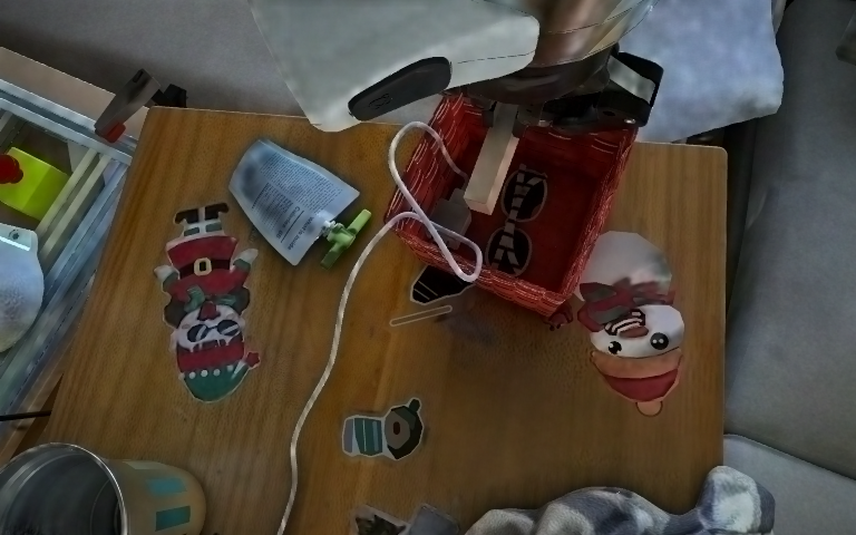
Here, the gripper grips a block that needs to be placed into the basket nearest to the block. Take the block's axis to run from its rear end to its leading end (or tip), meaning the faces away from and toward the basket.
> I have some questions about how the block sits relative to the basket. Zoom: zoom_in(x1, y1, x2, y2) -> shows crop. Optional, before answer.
zoom_in(260, 0, 740, 480)
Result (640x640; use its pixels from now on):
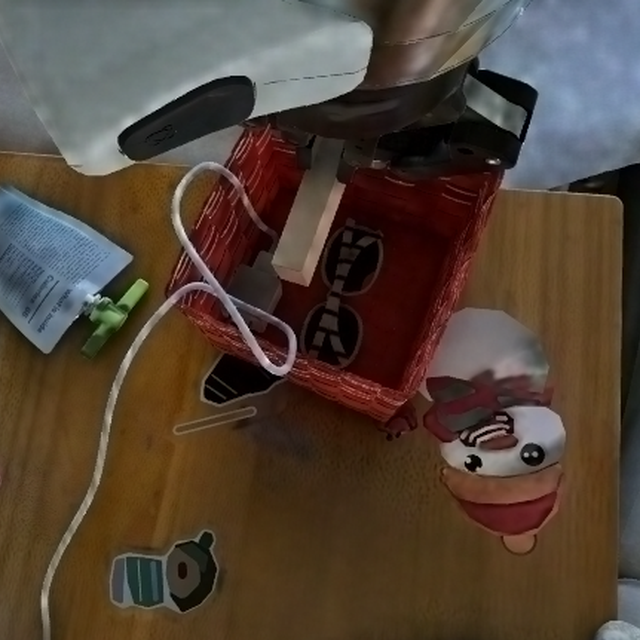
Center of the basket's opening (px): (333, 238)
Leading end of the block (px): (320, 210)
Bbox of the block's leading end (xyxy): [279, 135, 361, 287]
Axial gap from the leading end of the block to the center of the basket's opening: 16.2 mm
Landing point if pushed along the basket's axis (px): (321, 225)
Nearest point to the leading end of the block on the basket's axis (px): (333, 223)
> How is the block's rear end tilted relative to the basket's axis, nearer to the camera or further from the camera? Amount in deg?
Nearer, 7°
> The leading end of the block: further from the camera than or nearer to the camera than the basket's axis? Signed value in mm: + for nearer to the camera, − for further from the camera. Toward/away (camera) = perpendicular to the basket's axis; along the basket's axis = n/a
-6.9
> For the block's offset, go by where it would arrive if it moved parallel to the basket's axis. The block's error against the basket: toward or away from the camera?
Away
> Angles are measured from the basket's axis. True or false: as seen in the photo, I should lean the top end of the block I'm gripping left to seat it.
False
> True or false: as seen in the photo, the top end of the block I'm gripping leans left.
True
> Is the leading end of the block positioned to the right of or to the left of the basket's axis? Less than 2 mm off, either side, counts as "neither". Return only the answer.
Left
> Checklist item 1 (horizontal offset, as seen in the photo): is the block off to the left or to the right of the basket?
Left
